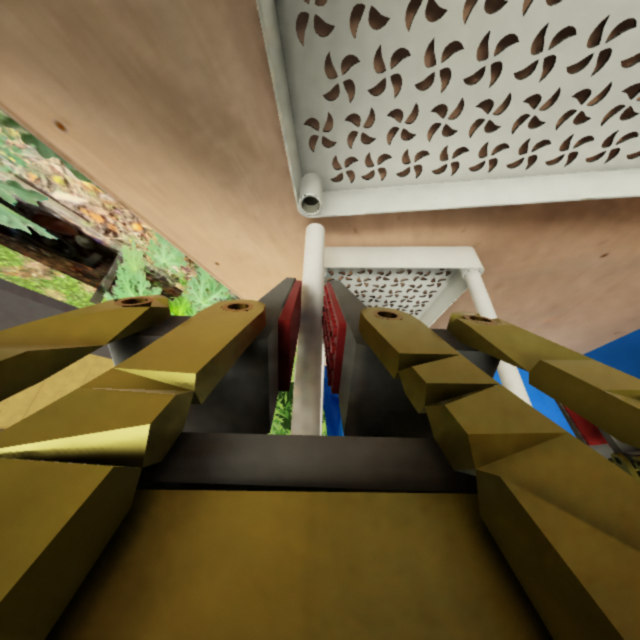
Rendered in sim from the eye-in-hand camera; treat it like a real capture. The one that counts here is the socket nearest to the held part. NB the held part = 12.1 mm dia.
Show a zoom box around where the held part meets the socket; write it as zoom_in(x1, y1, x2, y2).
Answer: zoom_in(250, 180, 360, 290)
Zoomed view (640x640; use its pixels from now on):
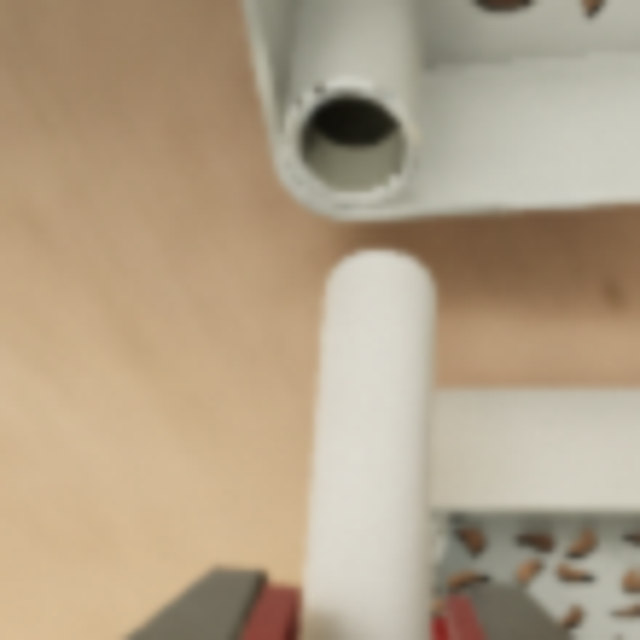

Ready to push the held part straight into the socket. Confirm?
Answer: No. Swing the held part's tail end 3° closer to the camera, pivoting on its leading end. Shift the held part 4.2 mm left. Then guide it straight in.

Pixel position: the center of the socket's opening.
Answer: [351, 148]

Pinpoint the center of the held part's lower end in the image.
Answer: [380, 293]

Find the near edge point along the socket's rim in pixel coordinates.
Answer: [353, 97]

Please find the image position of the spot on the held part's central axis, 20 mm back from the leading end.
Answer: [373, 437]

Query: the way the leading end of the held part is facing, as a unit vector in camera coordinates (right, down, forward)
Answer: [0.03, -0.91, 0.41]

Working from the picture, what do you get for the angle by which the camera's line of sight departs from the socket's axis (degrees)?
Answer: 35

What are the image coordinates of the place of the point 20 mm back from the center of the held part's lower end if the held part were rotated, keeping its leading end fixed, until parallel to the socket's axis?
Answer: [375, 429]

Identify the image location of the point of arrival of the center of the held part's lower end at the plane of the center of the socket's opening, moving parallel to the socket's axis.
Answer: [386, 151]

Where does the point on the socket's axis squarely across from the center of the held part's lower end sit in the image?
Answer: [343, 290]
